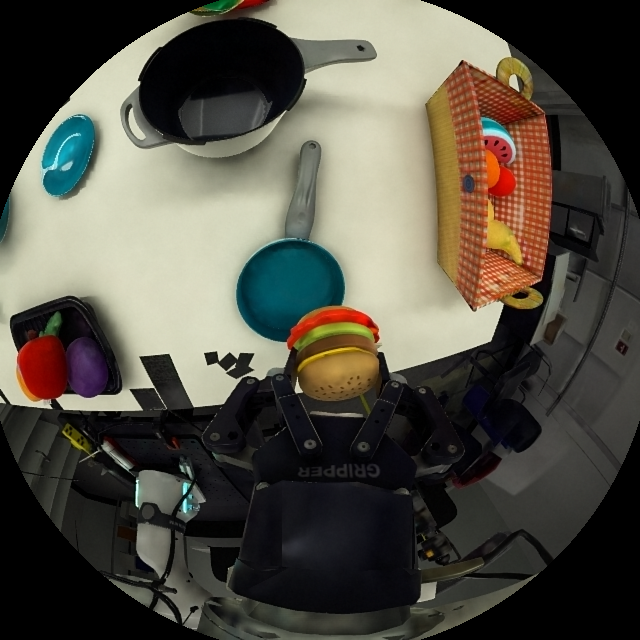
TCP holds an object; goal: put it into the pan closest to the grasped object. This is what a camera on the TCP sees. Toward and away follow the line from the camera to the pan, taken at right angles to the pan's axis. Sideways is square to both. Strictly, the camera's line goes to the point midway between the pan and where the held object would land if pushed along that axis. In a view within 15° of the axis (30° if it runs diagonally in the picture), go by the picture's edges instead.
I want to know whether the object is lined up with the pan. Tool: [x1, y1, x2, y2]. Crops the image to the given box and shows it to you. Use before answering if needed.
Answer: [130, 150, 400, 420]
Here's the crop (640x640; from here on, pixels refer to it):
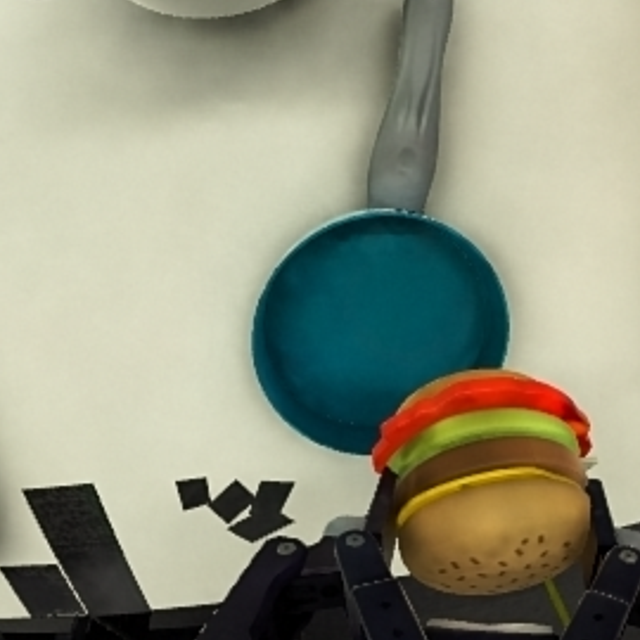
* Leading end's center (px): (472, 416)
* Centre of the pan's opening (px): (384, 344)
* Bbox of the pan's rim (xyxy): [255, 216, 505, 452]
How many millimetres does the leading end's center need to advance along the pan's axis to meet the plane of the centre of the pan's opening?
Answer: Can't tell exactly at this size: roughly 40 to 65 mm. A closer look would help.
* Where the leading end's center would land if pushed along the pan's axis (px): (442, 364)
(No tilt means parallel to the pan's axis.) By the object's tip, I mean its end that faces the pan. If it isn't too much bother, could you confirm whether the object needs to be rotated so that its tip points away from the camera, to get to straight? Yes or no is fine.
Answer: Yes
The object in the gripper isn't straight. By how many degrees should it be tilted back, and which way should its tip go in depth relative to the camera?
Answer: 21°, tip away from the camera
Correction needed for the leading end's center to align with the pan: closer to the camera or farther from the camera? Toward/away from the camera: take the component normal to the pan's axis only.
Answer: Closer
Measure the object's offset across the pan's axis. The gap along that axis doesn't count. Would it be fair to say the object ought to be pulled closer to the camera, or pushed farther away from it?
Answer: pulled
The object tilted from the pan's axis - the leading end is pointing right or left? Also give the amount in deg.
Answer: Right, 14°
